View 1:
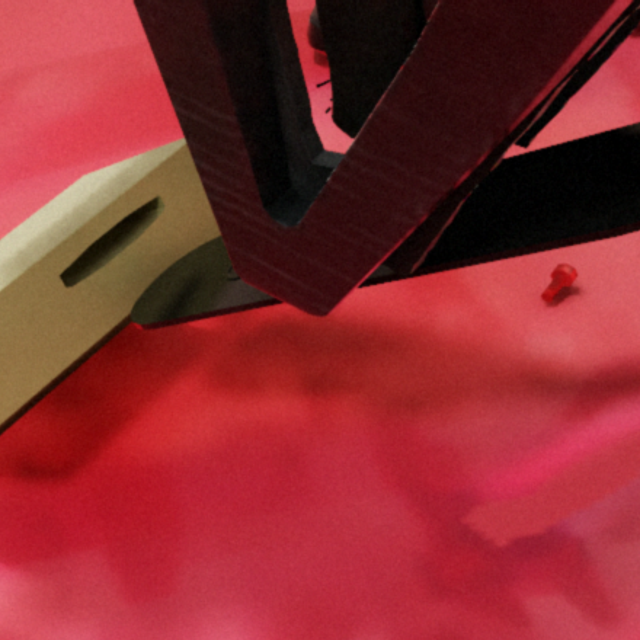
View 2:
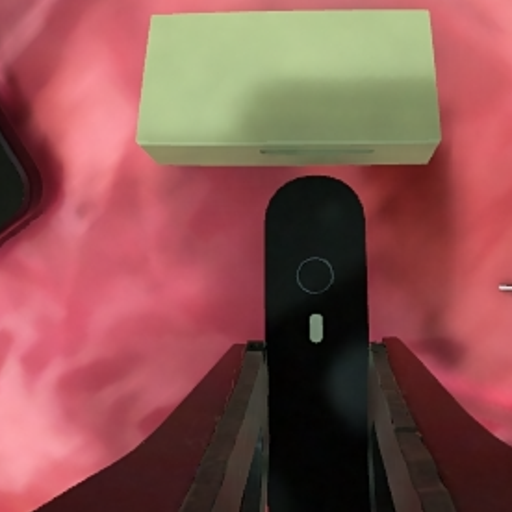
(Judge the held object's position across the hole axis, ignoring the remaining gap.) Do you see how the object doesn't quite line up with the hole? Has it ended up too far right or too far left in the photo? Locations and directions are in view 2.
It's ended up too far left.
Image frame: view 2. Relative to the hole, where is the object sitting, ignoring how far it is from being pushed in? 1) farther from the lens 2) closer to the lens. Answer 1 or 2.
1
